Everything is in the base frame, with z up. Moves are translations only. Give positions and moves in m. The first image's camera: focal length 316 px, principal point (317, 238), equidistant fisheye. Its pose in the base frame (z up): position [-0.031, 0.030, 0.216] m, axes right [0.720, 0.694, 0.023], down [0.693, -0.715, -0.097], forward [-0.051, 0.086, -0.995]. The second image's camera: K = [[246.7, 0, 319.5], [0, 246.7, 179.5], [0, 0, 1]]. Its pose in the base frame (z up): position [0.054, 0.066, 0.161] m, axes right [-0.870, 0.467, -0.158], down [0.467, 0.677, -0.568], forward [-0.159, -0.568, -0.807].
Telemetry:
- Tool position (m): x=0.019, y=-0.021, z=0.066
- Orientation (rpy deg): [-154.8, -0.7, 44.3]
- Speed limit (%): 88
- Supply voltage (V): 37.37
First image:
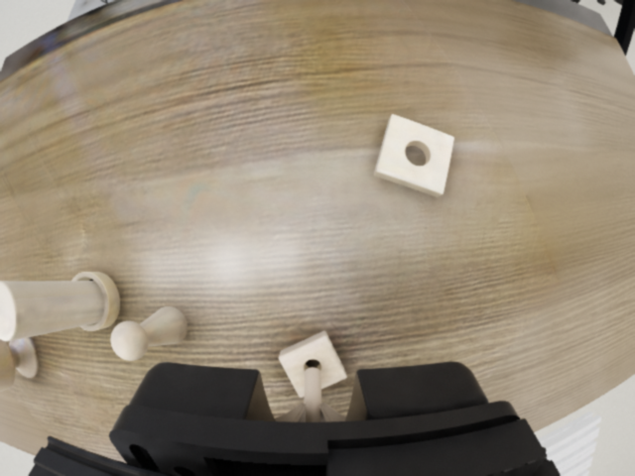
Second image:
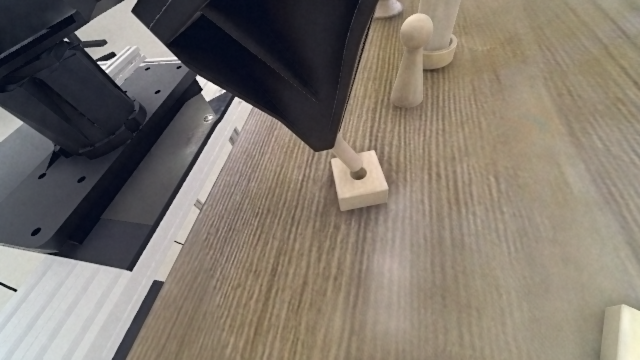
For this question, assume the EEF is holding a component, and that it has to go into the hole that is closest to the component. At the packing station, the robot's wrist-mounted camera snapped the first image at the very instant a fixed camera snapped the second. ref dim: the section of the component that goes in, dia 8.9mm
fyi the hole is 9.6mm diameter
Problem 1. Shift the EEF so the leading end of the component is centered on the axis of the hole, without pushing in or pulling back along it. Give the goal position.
x=0.019, y=-0.021, z=0.066
